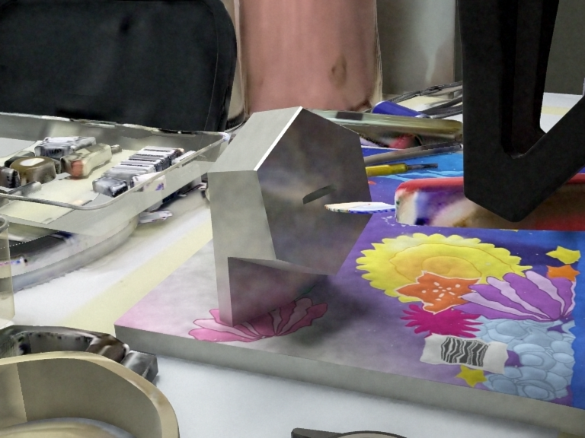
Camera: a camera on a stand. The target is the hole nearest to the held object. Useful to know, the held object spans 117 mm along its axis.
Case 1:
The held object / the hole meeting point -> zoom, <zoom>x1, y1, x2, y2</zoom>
<zoom>240, 100, 430, 290</zoom>
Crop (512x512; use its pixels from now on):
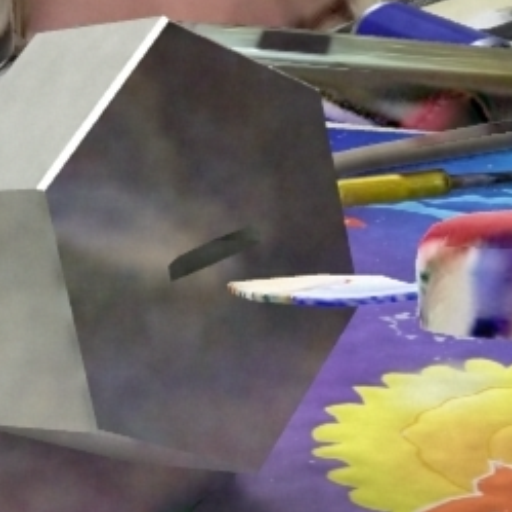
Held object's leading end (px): (228, 287)
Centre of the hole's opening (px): (215, 251)
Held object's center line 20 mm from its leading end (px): (373, 286)
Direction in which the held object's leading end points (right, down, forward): [-0.75, -0.01, 0.66]
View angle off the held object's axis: 50.9 deg
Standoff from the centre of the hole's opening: 1.2 mm
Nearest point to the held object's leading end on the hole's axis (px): (222, 250)
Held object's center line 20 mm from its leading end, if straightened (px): (364, 287)
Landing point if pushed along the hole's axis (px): (221, 287)
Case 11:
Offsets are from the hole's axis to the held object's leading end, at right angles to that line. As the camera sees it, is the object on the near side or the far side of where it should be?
the far side
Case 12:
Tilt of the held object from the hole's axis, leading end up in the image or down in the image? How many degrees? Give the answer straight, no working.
0.2 deg down
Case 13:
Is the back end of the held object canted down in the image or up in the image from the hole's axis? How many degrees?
0.2 deg up
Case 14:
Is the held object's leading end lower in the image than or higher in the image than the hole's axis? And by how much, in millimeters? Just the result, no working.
4.1 mm lower
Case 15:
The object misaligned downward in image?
Yes
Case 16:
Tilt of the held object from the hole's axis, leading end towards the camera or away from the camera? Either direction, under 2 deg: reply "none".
Towards
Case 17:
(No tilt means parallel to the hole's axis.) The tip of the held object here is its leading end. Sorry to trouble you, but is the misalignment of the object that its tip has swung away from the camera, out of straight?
No
